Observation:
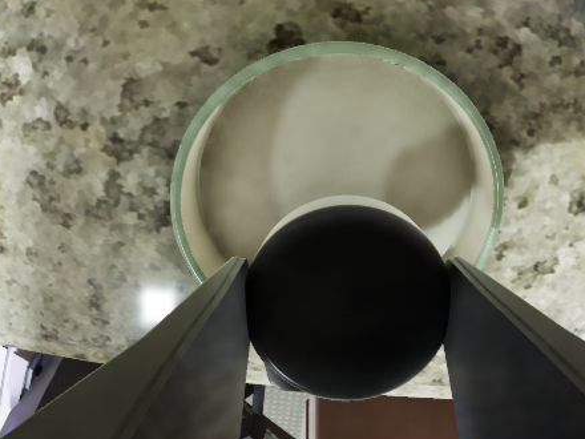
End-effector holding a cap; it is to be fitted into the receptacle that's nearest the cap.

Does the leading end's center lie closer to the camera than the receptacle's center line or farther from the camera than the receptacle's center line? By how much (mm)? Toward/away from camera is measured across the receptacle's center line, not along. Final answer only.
Farther, 12.9 mm
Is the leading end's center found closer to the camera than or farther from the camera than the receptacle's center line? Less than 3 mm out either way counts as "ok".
Farther
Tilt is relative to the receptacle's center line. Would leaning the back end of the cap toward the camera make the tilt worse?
Yes
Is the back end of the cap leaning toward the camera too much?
Yes
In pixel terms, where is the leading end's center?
[346, 288]
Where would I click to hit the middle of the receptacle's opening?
[339, 218]
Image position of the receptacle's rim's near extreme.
[324, 53]
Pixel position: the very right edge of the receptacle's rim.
[496, 206]
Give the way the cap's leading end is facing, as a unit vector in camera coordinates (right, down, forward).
[-0.04, -0.35, 0.93]
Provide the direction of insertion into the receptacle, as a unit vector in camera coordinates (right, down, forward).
[-0.06, -0.56, 0.82]
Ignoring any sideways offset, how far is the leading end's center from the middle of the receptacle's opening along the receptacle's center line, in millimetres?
7.3 mm
